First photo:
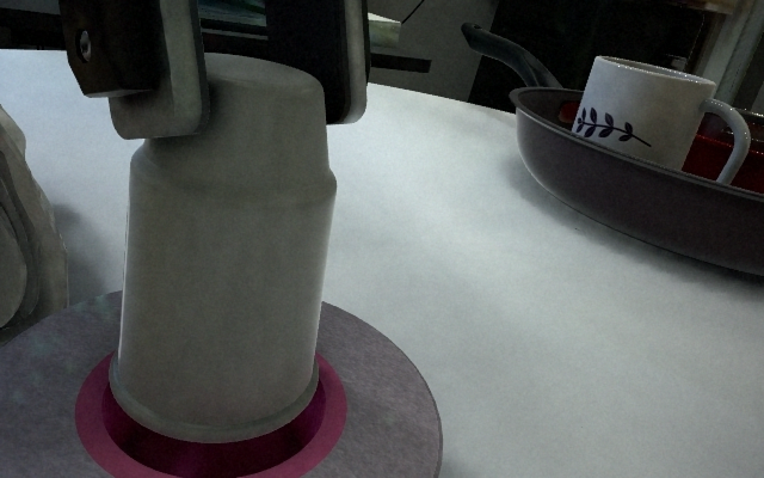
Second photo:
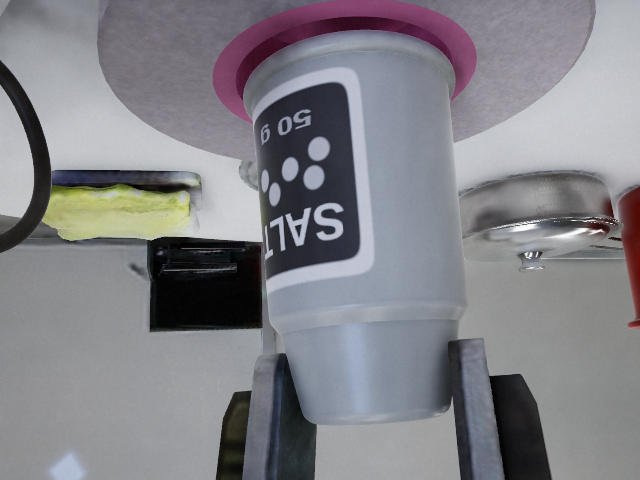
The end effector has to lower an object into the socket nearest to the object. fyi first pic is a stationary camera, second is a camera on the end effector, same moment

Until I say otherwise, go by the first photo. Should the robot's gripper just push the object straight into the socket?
No. Move the object 3.4 mm toward the camera. Then push it straight in.
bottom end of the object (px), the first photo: (218, 374)
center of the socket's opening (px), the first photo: (219, 394)
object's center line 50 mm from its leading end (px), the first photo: (238, 172)
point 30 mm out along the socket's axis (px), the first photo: (229, 281)
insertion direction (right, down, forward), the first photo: [-0.18, 0.89, 0.41]
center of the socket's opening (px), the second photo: (343, 83)
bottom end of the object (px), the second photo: (347, 87)
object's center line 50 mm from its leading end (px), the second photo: (367, 311)
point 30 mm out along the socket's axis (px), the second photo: (353, 208)
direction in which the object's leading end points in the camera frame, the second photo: [-0.07, -0.97, 0.24]
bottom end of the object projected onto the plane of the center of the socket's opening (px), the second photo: (346, 75)
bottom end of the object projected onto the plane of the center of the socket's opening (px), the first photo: (217, 384)
